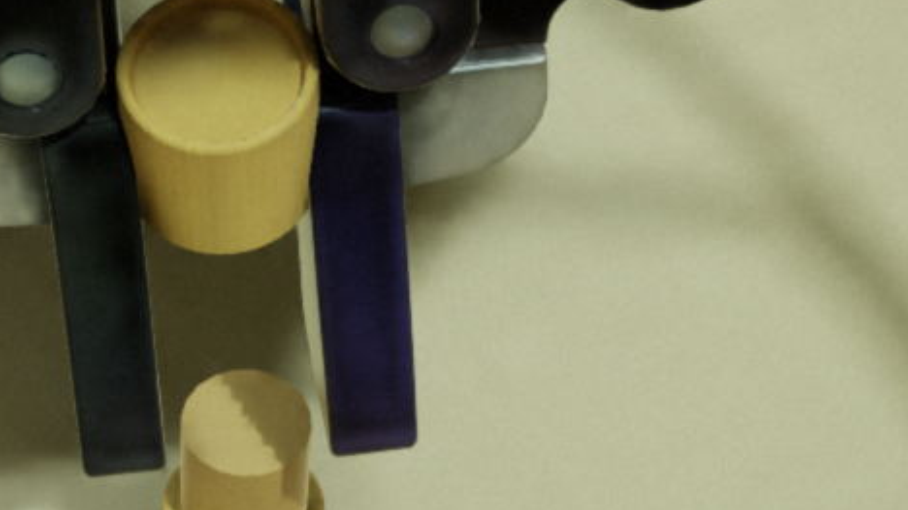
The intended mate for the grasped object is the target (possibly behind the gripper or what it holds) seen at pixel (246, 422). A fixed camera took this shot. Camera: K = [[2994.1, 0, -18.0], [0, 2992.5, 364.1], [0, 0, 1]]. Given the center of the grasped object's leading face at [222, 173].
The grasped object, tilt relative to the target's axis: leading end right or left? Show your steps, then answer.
Leading end at [222, 173]
10 mm back along its center line: [218, 104]
If it were straight, that would be at [224, 90]
The difference has a component of 5.5 px left
At about 13.04 px/mm, that's 5.5 / 13.04 = 0.4 mm
Its top leans asin(0.4 / 10) = 2° that way, so its leading end points right
Final answer: right
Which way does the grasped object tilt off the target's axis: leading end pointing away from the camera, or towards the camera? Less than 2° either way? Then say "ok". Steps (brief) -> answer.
Leading end at [222, 173]
10 mm back along its center line: [218, 104]
If it were straight, that would be at [224, 90]
The difference has a component of 13.4 px towards the camera
At about 9.81 px/mm, that's 13.4 / 9.81 = 1.4 mm
Its top leans asin(1.4 / 10) = 8° that way, so its leading end points away from the camera
Final answer: away
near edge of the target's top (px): [245, 476]
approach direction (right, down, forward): [0.05, 0.59, 0.81]
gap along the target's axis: 34.4 mm
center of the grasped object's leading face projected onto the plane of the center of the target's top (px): [217, 421]
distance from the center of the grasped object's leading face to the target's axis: 2.6 mm
